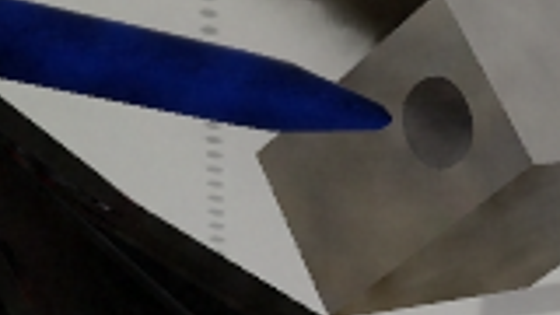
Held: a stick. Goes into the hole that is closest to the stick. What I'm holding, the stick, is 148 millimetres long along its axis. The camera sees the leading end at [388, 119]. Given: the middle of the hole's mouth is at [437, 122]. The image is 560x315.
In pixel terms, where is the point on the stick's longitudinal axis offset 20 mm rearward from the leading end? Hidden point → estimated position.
[207, 81]

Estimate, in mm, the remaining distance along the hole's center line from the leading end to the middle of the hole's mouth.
4.6 mm

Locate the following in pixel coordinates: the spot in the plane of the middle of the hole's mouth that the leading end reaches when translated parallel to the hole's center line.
[422, 116]

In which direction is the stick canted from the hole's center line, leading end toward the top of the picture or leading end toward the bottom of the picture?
Down

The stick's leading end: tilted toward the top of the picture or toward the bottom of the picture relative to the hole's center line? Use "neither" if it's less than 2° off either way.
Down

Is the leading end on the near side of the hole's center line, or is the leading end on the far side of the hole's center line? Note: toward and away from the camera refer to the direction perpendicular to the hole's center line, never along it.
Far side

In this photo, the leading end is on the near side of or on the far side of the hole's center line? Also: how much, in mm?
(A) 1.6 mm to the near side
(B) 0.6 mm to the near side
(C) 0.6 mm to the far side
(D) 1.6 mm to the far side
D

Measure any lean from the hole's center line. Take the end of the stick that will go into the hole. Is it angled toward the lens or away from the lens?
Toward the lens

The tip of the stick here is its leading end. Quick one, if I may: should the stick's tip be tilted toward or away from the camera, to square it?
Away

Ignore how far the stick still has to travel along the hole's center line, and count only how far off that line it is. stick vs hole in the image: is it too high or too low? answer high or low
high
